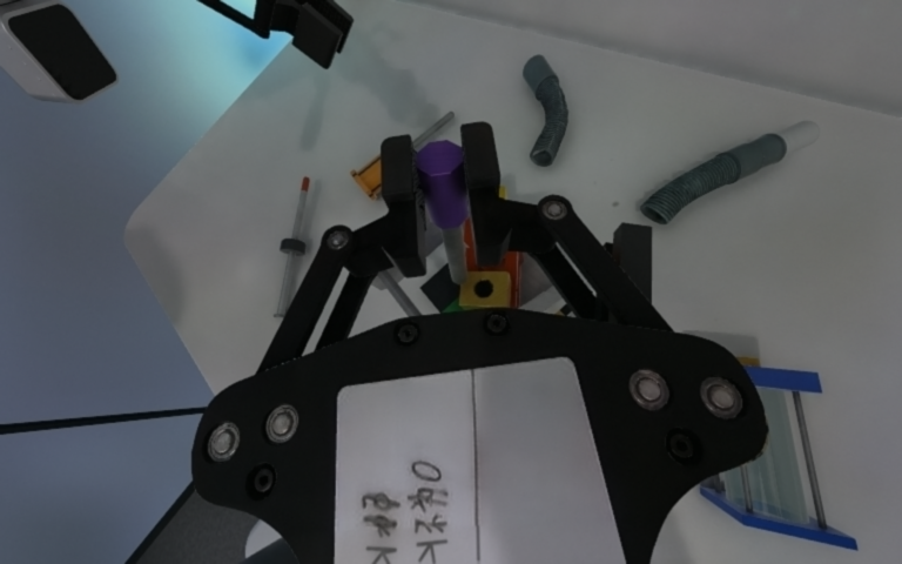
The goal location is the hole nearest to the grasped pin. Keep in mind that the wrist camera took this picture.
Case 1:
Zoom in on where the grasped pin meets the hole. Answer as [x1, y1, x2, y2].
[400, 230, 520, 350]
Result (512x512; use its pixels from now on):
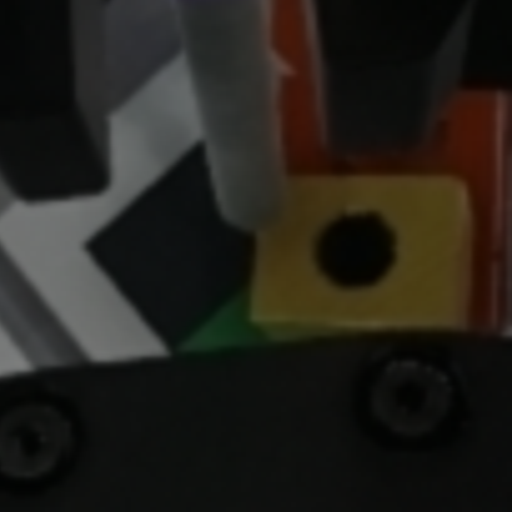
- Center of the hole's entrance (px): [355, 249]
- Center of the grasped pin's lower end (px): [255, 214]
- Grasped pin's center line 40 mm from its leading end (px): [221, 16]
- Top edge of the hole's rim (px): [353, 213]
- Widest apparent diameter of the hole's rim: 75 px
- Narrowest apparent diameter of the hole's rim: 71 px
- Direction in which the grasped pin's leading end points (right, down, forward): [0.10, 0.43, 0.89]
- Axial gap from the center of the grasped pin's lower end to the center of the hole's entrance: 4 mm
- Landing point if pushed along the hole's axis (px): [262, 223]
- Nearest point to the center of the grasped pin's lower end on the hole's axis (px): [349, 240]
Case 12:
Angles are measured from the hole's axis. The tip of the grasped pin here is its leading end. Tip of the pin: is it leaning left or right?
Left.
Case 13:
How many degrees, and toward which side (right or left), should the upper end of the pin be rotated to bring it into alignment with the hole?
9.6° to the left
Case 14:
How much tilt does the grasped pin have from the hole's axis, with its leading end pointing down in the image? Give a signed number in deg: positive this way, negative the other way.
+7.5
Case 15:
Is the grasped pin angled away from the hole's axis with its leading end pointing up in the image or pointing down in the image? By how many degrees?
Down, 7.5°
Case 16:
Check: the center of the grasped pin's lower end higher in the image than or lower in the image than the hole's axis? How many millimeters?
Higher, 4 mm
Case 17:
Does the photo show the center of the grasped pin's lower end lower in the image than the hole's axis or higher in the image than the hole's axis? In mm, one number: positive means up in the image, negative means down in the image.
+4
